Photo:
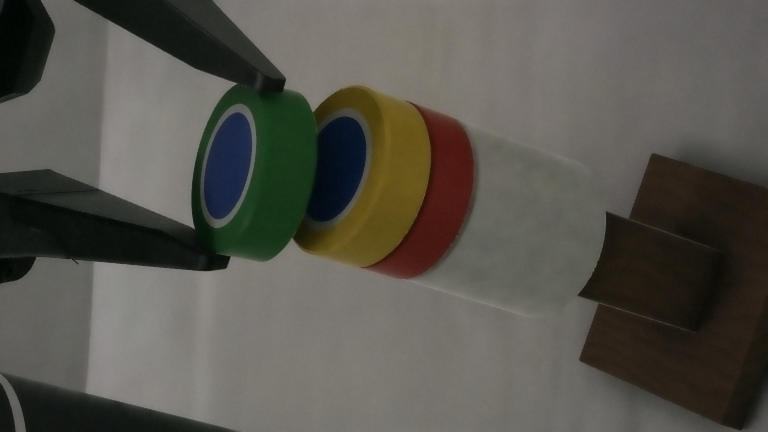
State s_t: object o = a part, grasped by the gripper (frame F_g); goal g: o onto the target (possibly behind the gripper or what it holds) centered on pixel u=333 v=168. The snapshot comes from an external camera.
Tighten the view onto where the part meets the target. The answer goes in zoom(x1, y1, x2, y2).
zoom(70, 60, 400, 390)
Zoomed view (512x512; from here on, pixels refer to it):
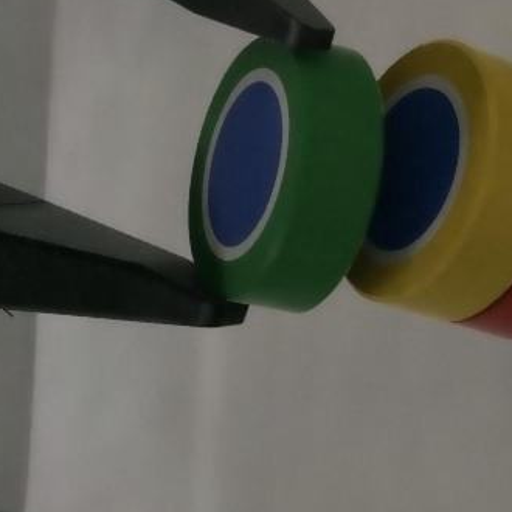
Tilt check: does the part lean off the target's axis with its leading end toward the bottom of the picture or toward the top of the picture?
up
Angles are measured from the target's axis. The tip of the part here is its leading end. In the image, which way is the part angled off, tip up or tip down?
Tip up
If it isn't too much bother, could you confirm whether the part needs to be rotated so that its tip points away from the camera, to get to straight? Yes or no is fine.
Yes
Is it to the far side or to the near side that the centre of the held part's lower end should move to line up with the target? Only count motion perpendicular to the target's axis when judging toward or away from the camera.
near side
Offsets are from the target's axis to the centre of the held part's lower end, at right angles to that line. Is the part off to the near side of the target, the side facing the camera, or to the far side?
far
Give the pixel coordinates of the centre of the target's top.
[408, 168]
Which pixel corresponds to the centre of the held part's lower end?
[322, 181]
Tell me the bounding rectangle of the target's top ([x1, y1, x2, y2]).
[327, 38, 493, 302]
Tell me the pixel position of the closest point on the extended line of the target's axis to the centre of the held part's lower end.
[373, 157]
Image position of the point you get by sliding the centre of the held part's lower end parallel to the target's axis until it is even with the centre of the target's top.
[356, 191]
